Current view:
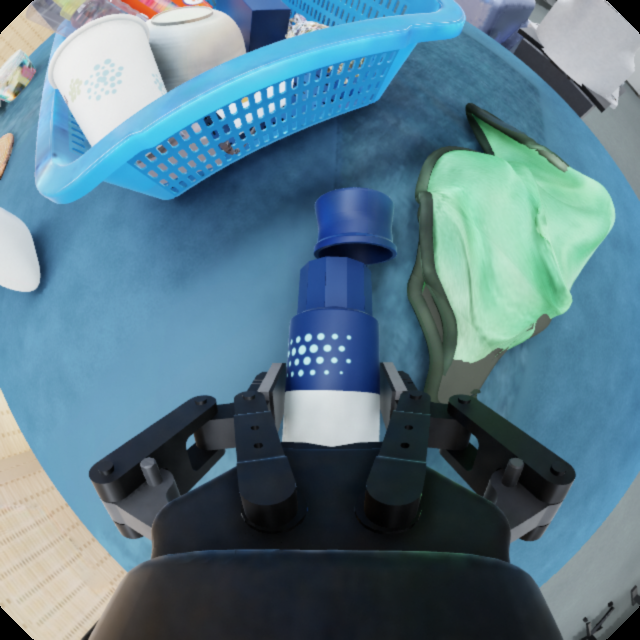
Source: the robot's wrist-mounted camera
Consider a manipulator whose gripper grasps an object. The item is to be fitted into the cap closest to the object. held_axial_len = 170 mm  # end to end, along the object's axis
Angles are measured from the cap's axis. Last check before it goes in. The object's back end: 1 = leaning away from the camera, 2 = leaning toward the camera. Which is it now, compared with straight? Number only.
2
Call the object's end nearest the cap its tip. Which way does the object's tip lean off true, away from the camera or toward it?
Away
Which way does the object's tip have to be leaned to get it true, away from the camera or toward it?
Toward
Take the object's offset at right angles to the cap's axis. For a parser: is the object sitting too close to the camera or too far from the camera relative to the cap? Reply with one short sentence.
It is too far from the camera.
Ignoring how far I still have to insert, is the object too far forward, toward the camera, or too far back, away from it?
It's too far back.
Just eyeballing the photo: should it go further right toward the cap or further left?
It should go further right.
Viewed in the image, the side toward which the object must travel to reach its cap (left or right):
Right
